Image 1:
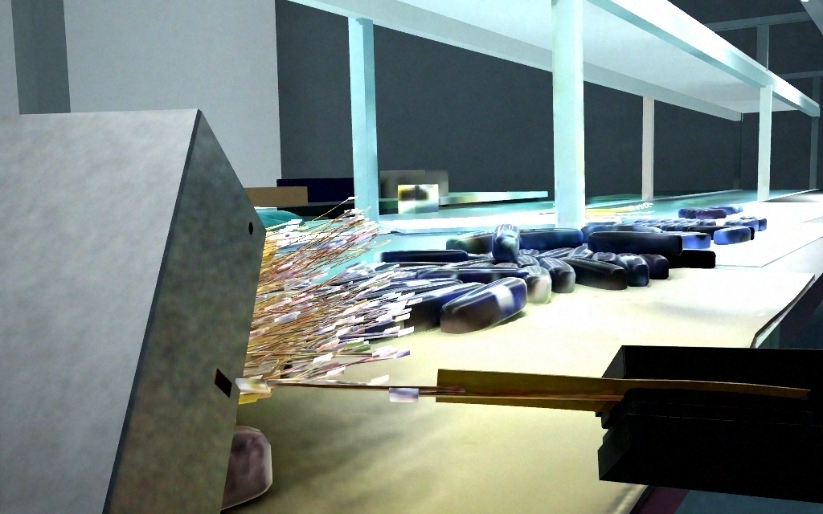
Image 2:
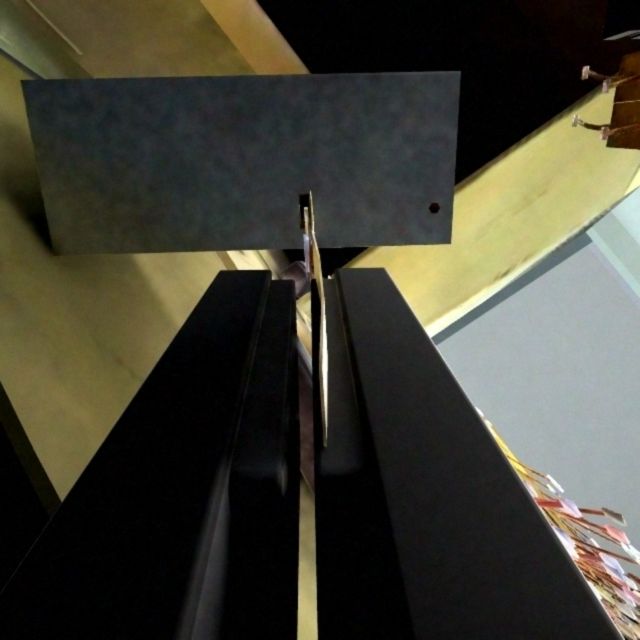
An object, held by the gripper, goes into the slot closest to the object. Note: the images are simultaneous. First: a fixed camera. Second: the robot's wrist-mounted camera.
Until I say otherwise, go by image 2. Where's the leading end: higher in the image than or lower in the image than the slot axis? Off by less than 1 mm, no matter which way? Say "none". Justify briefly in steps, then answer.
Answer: Leading end at (306, 219), slot at (305, 211)
Gap along the axis ≈ 2.7 mm
Pushed straight in, it lands at (306, 218)
Its miss has a component of 6.8 px toward the bottom of the picture
Scale that way ≈ 3.47 px/mm
Offset = 6.8 / 3.47 = 2.0 mm
Answer: lower
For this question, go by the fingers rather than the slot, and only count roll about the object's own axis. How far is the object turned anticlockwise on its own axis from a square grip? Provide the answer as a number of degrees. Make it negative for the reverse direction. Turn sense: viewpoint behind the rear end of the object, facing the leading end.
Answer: 2
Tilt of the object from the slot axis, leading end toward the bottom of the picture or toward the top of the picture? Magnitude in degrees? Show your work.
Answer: Leading end at (306, 219)
50 mm back along its center line: (310, 265)
If it were straight, that would be at (308, 243)
The difference has a component of 21.9 px toward the bottom of the picture
At about 5.23 px/mm, that's 21.9 / 5.23 = 4.2 mm
Its rear end leans asin(4.2 / 50) = 5° that way, so its leading end points toward the top of the picture
Answer: up, 5°
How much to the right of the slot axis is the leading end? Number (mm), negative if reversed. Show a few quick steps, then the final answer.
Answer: Leading end at (306, 219), slot at (305, 211)
Gap along the axis ≈ 2.7 mm
Pushed straight in, it lands at (306, 218)
Its miss has a component of 1.1 px to the right
Scale that way ≈ 3.4 px/mm
Offset = 1.1 / 3.4 = 0.3 mm
Answer: 0.3
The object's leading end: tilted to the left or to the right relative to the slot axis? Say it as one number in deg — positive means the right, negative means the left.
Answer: 0
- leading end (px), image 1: (238, 385)
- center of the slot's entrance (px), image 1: (223, 383)
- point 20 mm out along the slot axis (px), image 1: (315, 384)
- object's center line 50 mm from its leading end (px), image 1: (473, 394)
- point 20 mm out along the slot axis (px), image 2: (305, 217)
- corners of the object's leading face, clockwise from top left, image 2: (303, 207), (307, 206), (308, 231), (305, 231)
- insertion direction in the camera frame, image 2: [-0.04, -0.29, 0.96]
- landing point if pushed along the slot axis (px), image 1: (226, 385)
